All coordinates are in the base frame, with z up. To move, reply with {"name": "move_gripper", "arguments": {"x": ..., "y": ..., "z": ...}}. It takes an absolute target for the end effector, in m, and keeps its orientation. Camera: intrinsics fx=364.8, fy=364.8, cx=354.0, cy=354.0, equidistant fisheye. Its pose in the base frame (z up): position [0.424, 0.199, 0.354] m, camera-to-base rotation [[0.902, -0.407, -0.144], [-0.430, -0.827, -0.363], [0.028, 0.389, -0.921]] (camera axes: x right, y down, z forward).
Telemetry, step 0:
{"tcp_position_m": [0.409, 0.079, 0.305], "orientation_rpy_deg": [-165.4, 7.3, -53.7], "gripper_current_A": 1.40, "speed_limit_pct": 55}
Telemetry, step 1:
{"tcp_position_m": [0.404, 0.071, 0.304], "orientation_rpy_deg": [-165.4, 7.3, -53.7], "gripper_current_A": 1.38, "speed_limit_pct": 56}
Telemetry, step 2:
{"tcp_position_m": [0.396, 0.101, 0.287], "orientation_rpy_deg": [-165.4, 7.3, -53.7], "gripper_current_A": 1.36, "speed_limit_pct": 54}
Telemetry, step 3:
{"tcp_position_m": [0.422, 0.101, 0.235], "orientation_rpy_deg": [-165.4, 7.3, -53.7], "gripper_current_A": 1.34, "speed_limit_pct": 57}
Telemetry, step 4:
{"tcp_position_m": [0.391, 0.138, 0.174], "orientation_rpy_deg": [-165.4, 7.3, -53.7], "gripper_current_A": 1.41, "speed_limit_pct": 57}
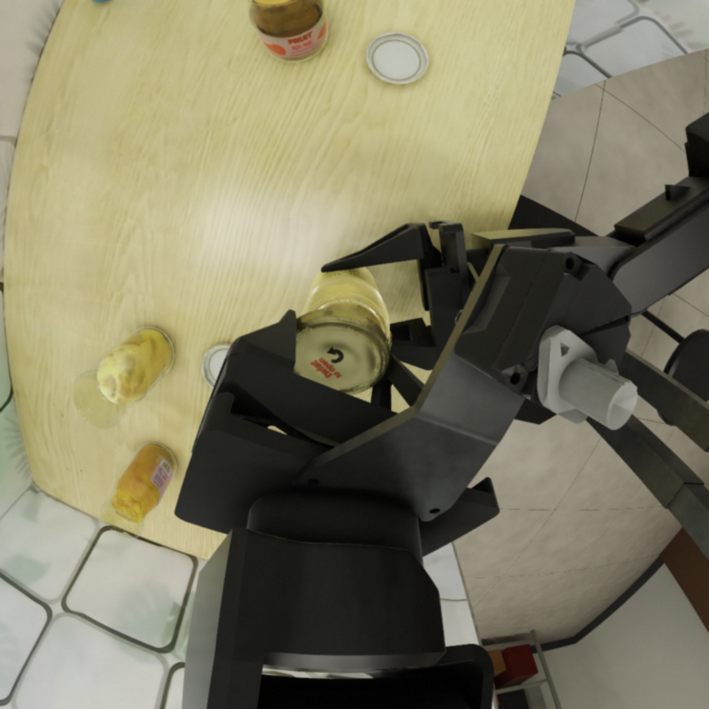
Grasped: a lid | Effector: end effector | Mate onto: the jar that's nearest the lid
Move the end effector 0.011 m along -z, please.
{"name": "move_gripper", "arguments": {"x": 0.391, "y": 0.138, "z": 0.163}}
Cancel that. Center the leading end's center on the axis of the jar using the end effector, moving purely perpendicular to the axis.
{"name": "move_gripper", "arguments": {"x": 0.396, "y": 0.136, "z": 0.174}}
